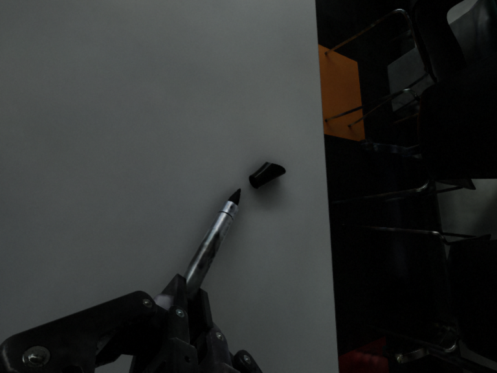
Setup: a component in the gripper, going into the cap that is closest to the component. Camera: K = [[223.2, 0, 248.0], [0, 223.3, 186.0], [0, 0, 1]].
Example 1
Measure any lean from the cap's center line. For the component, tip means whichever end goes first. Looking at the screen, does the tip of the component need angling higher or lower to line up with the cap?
Lower
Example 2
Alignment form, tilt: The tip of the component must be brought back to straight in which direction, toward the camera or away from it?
The tip must be brought back 17.4° toward the camera.
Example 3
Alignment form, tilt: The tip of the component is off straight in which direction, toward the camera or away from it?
The tip is off straight by 17.4° away from the camera.
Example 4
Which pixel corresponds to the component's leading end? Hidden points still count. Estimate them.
(240, 188)
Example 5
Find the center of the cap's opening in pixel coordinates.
(253, 182)
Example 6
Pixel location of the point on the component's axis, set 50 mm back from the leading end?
(218, 229)
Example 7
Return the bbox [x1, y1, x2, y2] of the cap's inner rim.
[249, 176, 258, 188]
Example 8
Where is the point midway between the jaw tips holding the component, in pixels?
(182, 294)
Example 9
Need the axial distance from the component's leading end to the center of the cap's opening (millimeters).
16.6 mm
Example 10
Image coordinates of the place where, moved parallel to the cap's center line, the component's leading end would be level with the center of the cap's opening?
(252, 181)
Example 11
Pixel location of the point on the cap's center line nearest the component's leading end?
(241, 189)
